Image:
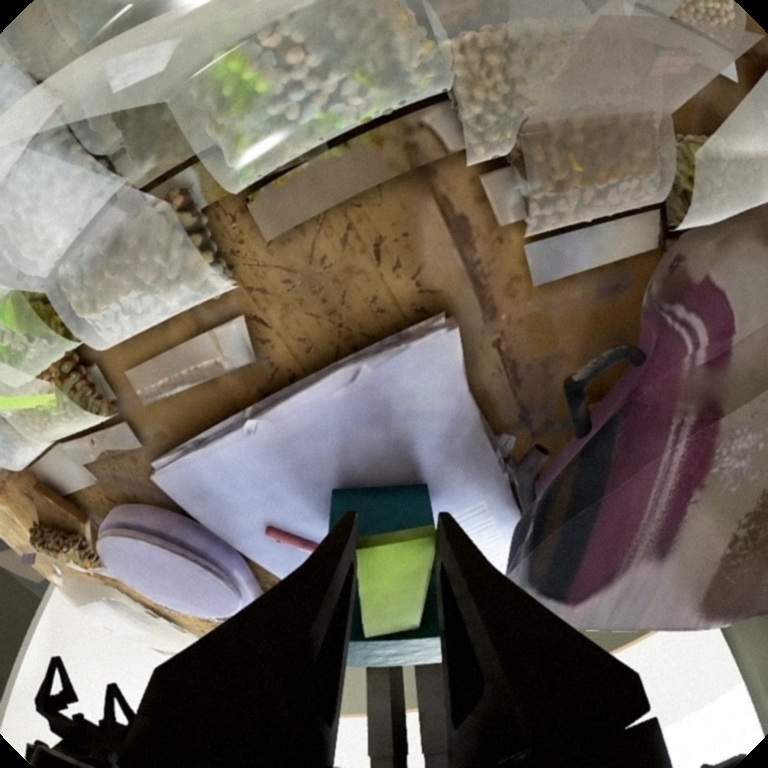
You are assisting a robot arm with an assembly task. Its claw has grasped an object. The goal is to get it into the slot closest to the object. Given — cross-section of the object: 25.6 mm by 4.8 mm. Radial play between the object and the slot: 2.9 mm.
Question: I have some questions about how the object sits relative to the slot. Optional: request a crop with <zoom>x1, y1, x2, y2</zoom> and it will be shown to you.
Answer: <zoom>300, 520, 500, 720</zoom>
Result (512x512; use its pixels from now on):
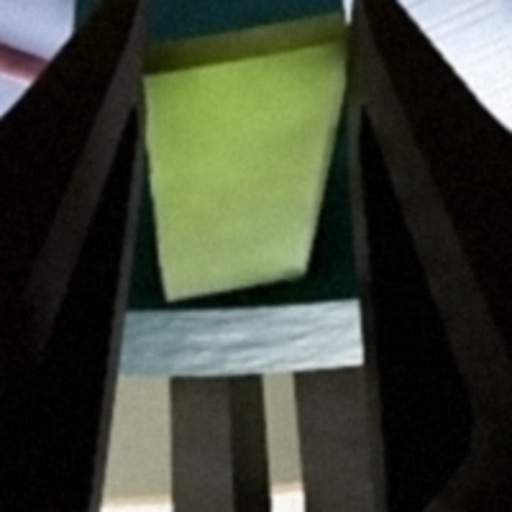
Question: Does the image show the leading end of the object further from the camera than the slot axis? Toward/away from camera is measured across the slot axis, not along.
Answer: No
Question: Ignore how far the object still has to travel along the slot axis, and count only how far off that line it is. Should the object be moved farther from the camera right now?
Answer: Yes
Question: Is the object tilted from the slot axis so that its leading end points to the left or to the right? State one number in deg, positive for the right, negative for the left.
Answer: -1
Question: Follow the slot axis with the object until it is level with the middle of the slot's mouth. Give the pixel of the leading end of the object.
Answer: (233, 279)
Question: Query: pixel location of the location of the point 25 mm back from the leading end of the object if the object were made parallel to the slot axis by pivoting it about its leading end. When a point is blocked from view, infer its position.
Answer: (234, 225)
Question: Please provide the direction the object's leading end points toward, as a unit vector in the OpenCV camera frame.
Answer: [0.00, 0.87, 0.49]
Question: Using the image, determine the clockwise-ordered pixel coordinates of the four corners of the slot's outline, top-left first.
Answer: (160, 237), (327, 228), (333, 277), (160, 286)
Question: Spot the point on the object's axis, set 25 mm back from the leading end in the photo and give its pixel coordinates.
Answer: (236, 223)
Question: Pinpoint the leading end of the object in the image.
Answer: (233, 277)
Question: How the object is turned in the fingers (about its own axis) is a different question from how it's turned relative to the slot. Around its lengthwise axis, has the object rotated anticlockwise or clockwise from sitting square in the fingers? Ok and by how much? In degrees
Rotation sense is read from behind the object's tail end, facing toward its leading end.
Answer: 14° anticlockwise
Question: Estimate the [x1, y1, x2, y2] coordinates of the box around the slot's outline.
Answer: [160, 228, 333, 286]
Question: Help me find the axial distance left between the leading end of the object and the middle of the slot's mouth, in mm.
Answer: 0.8
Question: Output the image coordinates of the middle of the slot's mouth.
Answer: (245, 259)
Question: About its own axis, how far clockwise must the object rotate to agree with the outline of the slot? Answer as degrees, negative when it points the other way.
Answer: 10
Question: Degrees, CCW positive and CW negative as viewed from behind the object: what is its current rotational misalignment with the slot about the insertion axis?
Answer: 10°
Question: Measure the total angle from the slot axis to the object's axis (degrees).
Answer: 1
